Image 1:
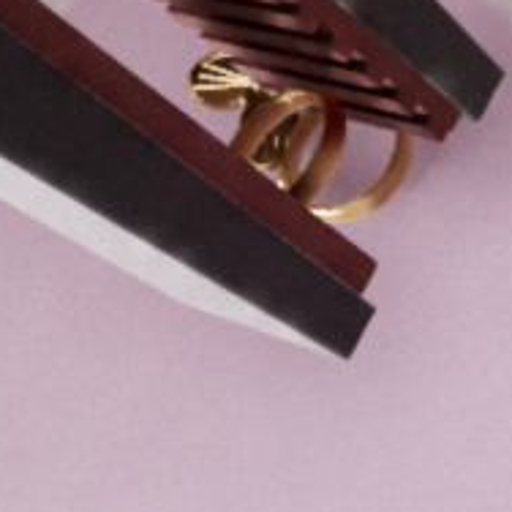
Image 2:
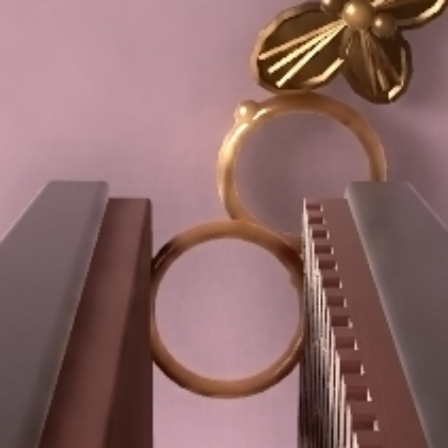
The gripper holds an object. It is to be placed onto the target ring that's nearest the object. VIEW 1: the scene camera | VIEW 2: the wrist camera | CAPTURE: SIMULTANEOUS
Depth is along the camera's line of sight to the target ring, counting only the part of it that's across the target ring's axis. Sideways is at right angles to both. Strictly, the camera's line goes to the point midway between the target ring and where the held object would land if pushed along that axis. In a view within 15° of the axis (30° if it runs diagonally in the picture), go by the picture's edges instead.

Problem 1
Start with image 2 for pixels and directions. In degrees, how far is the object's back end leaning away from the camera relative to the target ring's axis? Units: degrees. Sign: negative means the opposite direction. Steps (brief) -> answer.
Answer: Leading end at [231, 305]
10 mm back along its center line: [233, 335]
If it were straight, that would be at [223, 374]
The difference has a component of 36.5 px closer to the camera
At about 13.48 px/mm, that's 36.5 / 13.48 = 2.7 mm
Its back end leans asin(2.7 / 10) = 16° that way, so its leading end points farther from the camera
Answer: -16

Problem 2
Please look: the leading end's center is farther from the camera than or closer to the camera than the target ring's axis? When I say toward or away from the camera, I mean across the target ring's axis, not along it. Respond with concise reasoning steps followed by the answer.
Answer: Image 2: leading end at [231, 305], target ring at [296, 177]
Image 1: leading end at [292, 159], target ring at [337, 151]
Let g be the gap along the axis, d the offset away from image 2's camera, and s the offset to the right in image 2
s ≈ -3.9 mm
In image 2 it looks 9.0 mm out along the axis: 0.39 g + 0.92 d + 0.04 s = 9.0
In image 1 it looks 2.4 mm out along the axis: 0.64 g - 0.75 d + 0.16 s = 2.4
Solving: g = 10.9 mm, d = 5.3 mm
Answer: farther

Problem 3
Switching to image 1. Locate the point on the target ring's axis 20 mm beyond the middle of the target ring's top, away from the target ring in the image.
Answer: [213, 51]

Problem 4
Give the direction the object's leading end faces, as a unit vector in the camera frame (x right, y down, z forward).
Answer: [0.59, 0.57, 0.57]

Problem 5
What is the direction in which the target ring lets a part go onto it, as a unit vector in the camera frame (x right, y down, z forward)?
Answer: [0.42, 0.48, 0.77]

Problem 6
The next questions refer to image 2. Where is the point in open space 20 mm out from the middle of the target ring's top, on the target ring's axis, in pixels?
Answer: [290, 299]

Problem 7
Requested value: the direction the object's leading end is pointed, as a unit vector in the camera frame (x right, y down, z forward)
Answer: [0.03, -0.30, 0.95]

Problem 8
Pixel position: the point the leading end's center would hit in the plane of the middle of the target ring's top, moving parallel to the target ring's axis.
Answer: [239, 239]

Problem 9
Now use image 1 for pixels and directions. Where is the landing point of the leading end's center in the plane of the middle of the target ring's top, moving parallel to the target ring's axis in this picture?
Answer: [358, 210]
